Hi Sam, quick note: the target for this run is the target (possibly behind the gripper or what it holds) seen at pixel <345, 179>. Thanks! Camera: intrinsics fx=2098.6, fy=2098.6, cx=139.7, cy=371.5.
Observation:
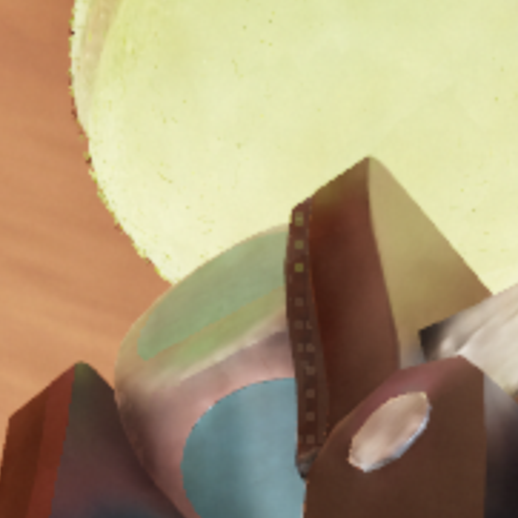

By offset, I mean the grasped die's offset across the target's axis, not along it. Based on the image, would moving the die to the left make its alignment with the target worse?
Yes
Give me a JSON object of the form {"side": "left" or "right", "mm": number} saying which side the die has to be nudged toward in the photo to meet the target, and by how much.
{"side": "right", "mm": 1.5}
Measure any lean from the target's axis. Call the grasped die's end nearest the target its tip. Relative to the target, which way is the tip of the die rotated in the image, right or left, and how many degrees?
Left, 4 degrees
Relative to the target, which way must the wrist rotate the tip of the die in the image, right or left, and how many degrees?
Right, 4 degrees
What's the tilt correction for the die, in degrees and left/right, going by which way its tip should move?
4° right
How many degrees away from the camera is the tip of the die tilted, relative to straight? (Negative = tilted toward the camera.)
5°
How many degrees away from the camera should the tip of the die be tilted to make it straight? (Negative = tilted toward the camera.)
-5°
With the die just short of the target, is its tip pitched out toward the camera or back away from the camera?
Back away from the camera
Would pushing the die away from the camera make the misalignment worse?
No
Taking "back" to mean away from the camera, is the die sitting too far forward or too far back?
too far forward
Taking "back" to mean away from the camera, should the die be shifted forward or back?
back
